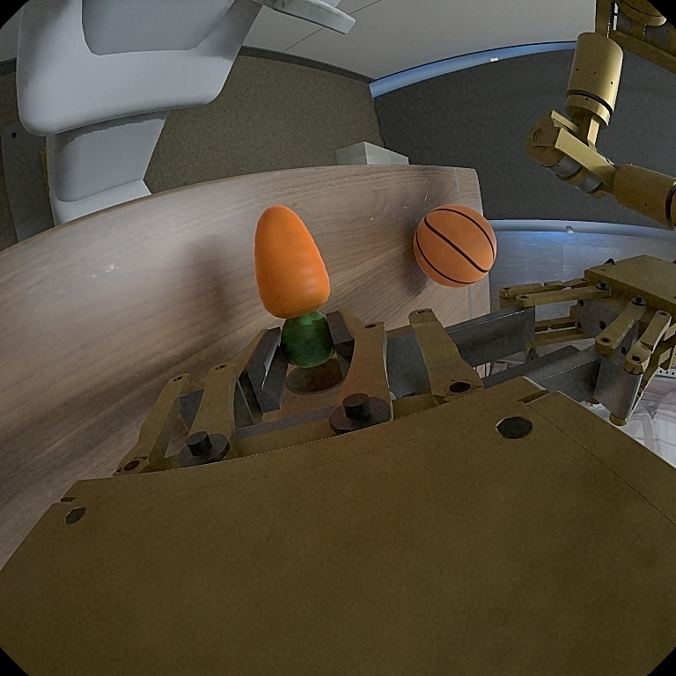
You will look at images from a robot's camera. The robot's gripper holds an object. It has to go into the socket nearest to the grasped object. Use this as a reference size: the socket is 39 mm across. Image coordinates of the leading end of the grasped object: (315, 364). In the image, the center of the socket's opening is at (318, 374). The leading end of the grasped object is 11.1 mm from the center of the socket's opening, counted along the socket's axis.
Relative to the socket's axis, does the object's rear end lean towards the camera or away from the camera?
away

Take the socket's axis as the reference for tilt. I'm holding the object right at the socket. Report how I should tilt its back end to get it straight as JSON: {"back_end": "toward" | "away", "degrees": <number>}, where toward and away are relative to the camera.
{"back_end": "toward", "degrees": 13.3}

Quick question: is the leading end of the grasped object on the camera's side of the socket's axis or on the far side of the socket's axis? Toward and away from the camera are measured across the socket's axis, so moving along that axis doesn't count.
camera's side

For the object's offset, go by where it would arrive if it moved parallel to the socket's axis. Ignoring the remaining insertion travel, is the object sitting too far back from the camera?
No.
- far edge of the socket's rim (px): (314, 360)
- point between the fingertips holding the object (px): (307, 336)
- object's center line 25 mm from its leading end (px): (303, 323)
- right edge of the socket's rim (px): (348, 365)
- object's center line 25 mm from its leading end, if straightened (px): (304, 325)
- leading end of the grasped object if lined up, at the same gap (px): (314, 358)
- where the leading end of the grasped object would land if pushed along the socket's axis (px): (319, 380)
